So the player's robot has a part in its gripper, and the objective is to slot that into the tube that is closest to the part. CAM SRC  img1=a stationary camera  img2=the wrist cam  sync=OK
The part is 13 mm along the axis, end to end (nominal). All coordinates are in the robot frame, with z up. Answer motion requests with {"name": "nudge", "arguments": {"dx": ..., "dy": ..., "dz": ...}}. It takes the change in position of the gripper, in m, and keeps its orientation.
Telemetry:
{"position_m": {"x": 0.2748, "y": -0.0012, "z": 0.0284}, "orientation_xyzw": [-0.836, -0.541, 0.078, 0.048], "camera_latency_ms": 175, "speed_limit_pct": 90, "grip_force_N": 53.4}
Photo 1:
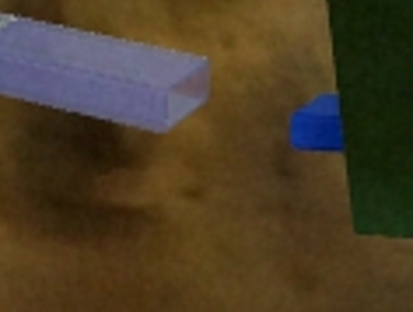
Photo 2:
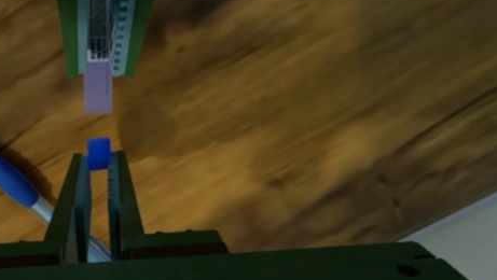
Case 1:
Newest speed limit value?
90%
